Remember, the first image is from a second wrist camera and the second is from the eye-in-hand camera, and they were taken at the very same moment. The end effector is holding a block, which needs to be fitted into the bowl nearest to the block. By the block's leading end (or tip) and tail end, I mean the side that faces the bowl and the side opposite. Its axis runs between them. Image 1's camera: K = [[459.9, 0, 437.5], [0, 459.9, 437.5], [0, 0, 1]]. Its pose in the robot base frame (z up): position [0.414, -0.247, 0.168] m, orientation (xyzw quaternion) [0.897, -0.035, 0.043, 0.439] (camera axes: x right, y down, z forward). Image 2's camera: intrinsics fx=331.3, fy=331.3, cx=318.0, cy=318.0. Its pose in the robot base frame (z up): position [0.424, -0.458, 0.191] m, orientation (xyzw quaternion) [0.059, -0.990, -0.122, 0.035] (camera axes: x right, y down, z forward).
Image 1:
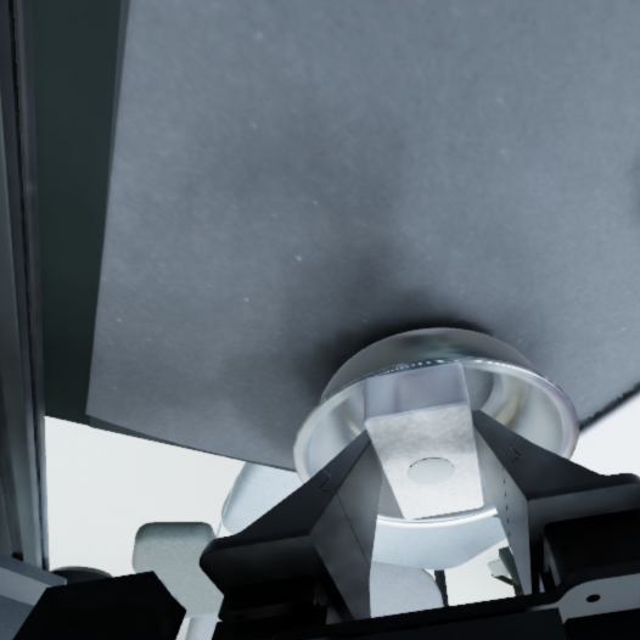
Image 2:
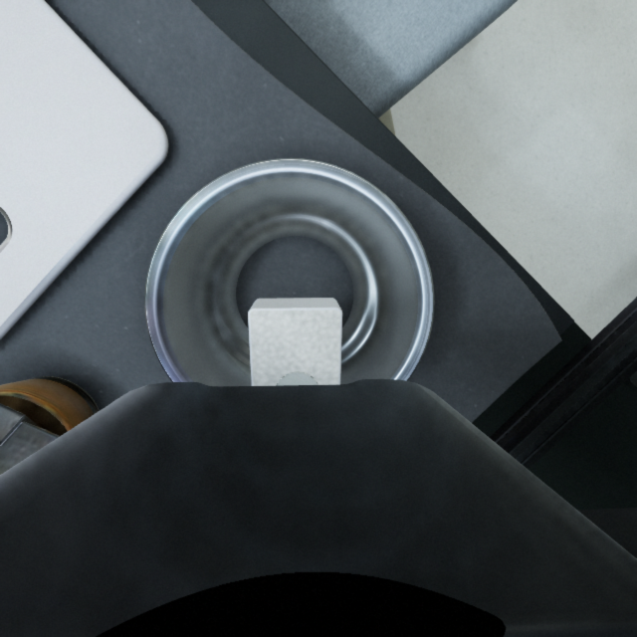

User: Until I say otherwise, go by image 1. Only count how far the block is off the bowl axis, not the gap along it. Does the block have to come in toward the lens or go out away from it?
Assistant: out

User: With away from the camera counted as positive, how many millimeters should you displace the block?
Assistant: 26.4 mm

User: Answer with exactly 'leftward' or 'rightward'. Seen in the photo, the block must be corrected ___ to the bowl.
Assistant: rightward

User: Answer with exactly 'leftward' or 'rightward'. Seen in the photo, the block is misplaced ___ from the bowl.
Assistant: leftward

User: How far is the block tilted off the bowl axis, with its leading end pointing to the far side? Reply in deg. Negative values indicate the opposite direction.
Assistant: +1

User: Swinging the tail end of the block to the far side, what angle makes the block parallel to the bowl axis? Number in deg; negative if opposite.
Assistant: +1
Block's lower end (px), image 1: (427, 429)
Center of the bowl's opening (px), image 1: (437, 461)
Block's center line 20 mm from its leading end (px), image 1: (432, 469)
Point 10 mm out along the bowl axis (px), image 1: (440, 479)
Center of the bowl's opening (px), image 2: (294, 315)
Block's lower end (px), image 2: (296, 371)
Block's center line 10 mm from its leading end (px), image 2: (296, 381)
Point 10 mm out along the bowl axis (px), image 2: (294, 321)
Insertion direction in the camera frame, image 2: [-0.06, -0.25, 0.97]
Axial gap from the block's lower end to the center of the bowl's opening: 1.7 mm
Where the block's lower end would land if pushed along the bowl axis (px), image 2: (296, 370)
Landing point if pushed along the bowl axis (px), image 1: (427, 426)
